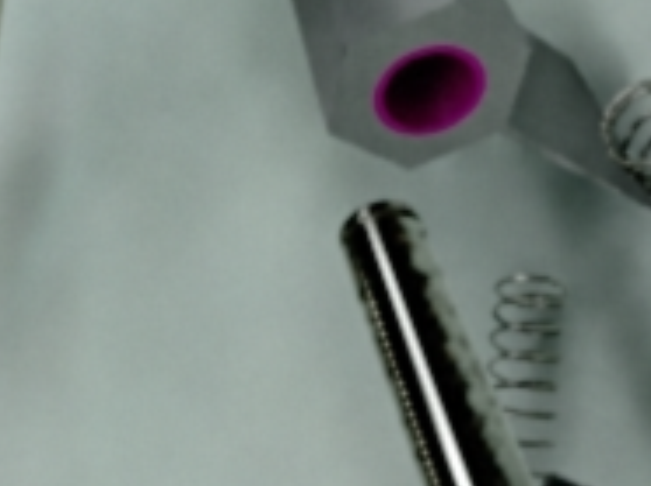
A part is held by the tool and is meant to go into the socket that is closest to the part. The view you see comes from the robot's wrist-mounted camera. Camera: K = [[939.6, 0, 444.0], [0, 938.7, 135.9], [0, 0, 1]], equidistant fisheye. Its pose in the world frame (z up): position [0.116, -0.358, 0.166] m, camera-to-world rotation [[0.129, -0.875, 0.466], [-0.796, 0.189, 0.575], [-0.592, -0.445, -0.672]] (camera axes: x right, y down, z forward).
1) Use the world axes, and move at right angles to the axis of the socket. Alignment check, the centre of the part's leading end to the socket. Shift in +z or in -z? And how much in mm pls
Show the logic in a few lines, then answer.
Move right ≈ 14.3 mm, along [0.44, -0.79, -0.44]
Move away from the camera ≈ 2.0 mm, along [-0.21, 0.38, -0.90]
z: 14.3 × -0.44 + 2.0 × -0.9 = -8.1 mm
Answer: -z, 8.1 mm

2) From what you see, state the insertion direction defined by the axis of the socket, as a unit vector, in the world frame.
[0.87, 0.49, 0.00]

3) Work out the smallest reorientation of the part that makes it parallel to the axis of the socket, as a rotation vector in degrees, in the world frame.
[0, -1, -3]

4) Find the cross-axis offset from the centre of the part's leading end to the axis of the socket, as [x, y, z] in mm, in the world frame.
[5.8, -10.5, -8.0]

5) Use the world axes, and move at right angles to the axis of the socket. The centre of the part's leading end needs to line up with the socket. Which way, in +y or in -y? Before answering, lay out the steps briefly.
Move right ≈ 14.3 mm, along [0.44, -0.79, -0.44]
Move away from the camera ≈ 2.0 mm, along [-0.21, 0.38, -0.90]
y: 14.3 × -0.79 + 2.0 × 0.38 = -10.5 mm
Answer: -y
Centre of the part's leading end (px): [378, 227]
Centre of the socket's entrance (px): [430, 91]
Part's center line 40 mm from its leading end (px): [470, 466]
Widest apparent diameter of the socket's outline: 99 px
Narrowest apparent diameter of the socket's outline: 71 px
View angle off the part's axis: 48°
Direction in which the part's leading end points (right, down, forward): [-0.31, -0.63, 0.71]
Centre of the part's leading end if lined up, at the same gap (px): [476, 202]
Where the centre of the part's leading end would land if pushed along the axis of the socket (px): [343, 113]
